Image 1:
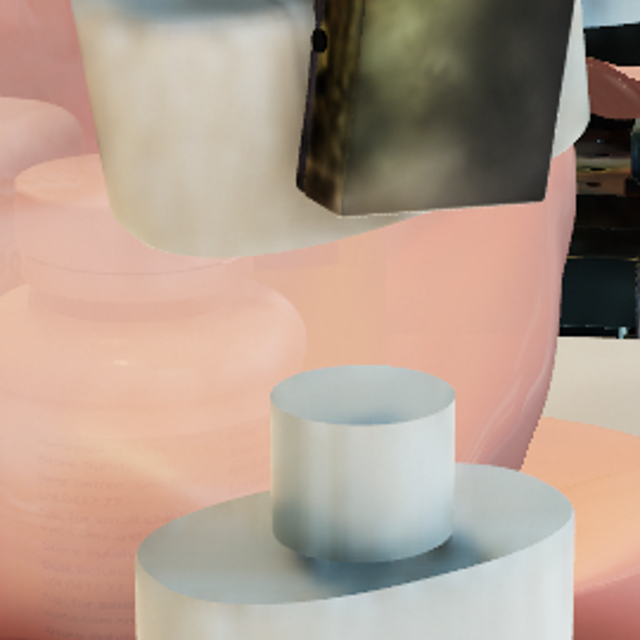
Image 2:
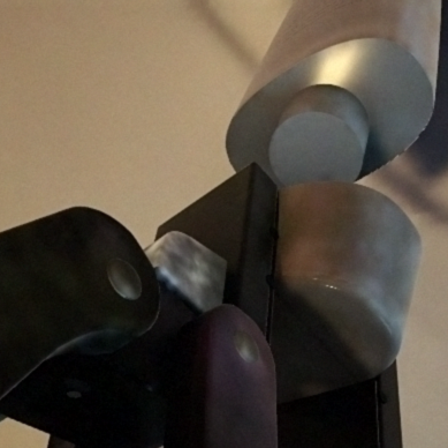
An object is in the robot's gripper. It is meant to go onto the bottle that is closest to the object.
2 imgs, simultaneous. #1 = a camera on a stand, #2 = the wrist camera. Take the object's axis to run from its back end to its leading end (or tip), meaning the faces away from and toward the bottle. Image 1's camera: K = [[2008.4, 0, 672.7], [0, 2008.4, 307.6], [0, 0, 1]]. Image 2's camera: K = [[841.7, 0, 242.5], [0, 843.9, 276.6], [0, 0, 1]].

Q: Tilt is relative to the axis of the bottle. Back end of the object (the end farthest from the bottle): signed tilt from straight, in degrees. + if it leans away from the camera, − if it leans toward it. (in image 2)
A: 13°
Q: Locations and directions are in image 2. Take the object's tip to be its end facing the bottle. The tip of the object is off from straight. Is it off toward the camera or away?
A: toward
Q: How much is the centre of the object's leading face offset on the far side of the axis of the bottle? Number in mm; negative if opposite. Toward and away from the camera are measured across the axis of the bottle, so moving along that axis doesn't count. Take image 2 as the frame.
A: 6.5
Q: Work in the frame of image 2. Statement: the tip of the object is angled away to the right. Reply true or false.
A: true
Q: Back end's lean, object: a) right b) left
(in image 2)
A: b
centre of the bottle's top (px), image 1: [363, 393]
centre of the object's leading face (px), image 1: [358, 157]
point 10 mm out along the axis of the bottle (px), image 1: [363, 296]
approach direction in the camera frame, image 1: [-0.05, 0.96, 0.29]
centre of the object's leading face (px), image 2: [295, 258]
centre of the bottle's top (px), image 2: [315, 156]
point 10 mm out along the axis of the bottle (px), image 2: [307, 180]
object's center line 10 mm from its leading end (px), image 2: [280, 300]
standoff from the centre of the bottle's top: 25.3 mm
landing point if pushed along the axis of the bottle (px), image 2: [315, 187]
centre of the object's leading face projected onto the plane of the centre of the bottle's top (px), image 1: [357, 417]
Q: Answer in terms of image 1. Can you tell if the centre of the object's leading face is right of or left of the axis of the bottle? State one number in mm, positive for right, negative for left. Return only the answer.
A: -0.6
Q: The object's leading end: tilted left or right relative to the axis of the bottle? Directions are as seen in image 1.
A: right
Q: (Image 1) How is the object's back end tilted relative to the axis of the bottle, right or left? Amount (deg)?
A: left, 7°
